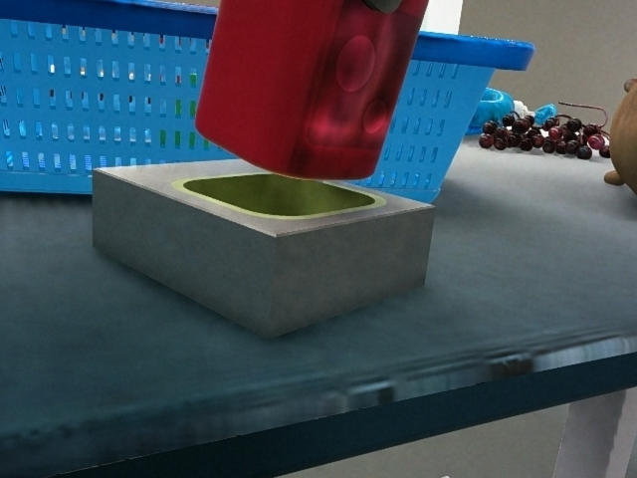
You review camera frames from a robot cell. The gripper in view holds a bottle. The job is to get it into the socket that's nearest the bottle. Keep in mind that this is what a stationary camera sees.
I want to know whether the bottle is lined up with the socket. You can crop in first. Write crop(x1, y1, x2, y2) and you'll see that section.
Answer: crop(120, 0, 460, 340)
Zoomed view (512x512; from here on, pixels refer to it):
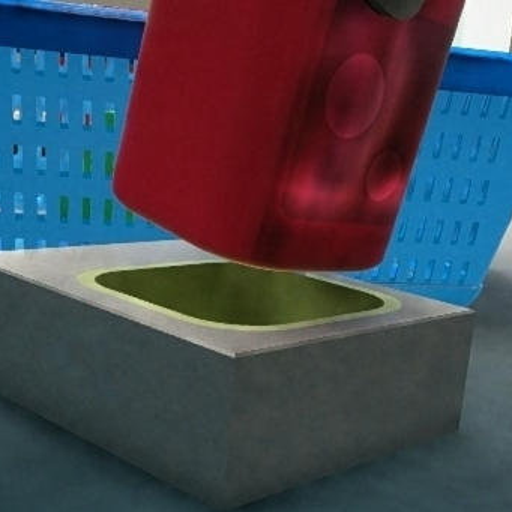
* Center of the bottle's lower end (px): (246, 236)
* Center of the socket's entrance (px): (240, 289)
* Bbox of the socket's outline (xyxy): [69, 259, 409, 332]
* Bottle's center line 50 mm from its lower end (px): (297, 43)
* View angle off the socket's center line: 78°
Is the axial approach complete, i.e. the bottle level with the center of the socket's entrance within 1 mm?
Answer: No
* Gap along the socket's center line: 13 mm
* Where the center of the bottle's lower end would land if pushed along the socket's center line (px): (242, 285)
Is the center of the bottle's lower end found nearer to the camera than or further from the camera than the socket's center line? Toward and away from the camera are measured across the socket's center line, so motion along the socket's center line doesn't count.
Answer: Further
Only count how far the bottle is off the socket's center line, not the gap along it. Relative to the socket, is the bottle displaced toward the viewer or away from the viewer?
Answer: Away from the viewer
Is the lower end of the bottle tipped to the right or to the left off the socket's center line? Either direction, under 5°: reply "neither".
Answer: Left
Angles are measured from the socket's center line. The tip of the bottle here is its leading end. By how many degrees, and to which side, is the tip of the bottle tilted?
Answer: 10° to the left
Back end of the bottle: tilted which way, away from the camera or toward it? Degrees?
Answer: Toward the camera, 4°
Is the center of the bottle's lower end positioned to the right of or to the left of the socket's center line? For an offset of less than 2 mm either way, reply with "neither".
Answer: neither
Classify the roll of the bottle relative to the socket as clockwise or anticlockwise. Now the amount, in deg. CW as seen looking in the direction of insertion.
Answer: 0°
